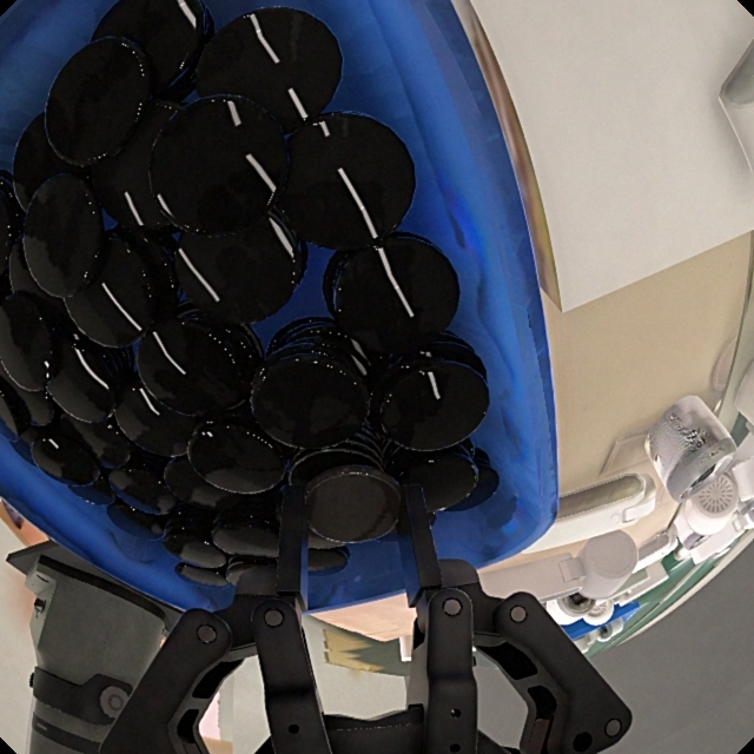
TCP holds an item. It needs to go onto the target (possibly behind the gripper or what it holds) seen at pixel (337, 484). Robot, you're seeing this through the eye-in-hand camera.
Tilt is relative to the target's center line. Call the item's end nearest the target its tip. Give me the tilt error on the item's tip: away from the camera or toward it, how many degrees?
Away from the camera, 11°
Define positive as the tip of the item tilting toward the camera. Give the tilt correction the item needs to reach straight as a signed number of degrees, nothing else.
11
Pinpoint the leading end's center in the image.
(352, 504)
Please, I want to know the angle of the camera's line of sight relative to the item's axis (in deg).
44°
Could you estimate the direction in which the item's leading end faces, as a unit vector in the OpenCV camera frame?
[-0.10, -0.40, 0.91]
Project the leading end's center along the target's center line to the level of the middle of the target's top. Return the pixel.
(351, 483)
